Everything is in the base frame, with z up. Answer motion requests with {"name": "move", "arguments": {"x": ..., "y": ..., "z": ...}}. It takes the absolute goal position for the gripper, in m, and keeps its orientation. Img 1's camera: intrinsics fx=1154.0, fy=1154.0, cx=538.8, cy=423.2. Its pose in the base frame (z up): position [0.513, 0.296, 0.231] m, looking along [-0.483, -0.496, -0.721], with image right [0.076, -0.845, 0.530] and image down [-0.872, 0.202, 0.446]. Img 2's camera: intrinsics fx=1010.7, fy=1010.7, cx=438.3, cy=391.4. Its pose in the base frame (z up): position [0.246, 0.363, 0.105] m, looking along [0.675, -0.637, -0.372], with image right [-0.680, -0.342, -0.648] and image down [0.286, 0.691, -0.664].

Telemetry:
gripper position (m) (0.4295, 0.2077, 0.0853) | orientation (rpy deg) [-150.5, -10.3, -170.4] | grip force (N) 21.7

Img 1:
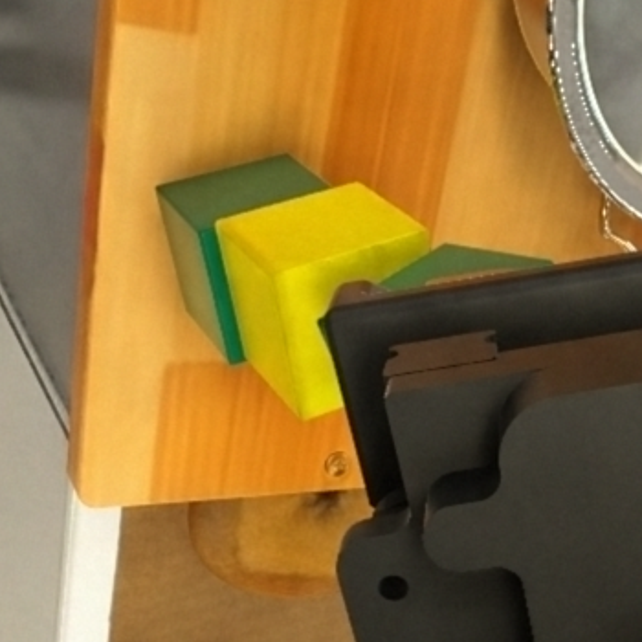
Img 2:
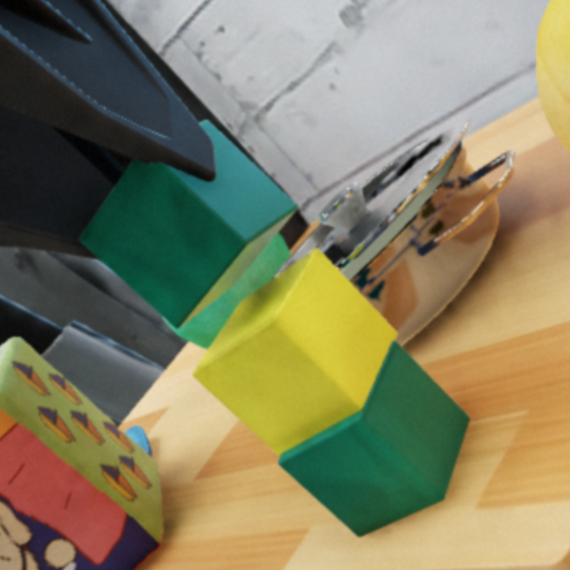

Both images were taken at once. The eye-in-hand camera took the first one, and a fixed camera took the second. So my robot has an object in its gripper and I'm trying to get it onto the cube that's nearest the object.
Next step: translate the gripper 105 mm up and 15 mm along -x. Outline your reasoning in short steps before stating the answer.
Now at (0.4295, 0.2077, 0.0853)
Move by (-0.0150, 0.0000, 0.1050)
x: 0.4295 - 0.0150 = 0.4145
y: 0.2077 + 0.0000 = 0.2077
z: 0.0853 + 0.1050 = 0.1903
Answer: {"name": "move", "arguments": {"x": 0.4145, "y": 0.2077, "z": 0.1903}}

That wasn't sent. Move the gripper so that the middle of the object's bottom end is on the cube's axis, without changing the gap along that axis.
{"name": "move", "arguments": {"x": 0.4314, "y": 0.2122, "z": 0.0853}}

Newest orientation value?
[-150.5, -10.3, -170.4]
